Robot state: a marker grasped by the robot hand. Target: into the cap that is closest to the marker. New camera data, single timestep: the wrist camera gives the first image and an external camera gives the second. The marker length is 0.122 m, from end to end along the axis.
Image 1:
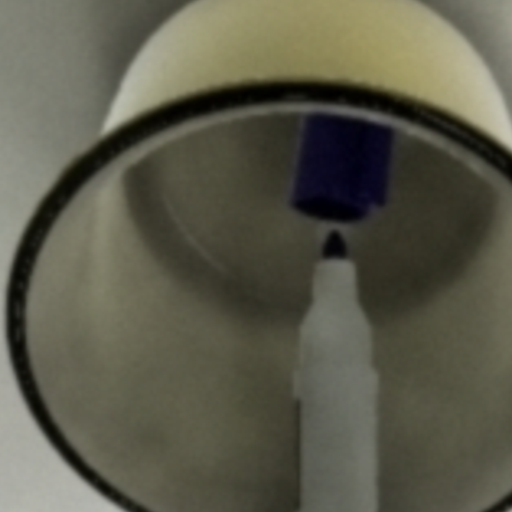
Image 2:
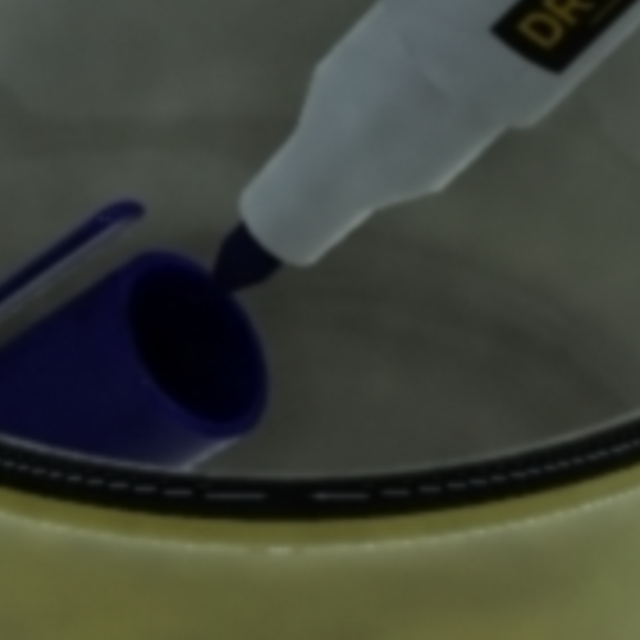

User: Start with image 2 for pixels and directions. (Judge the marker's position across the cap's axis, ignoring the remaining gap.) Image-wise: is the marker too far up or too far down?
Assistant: Too far up
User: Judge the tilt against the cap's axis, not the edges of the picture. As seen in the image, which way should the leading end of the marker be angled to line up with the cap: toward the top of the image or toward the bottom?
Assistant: top
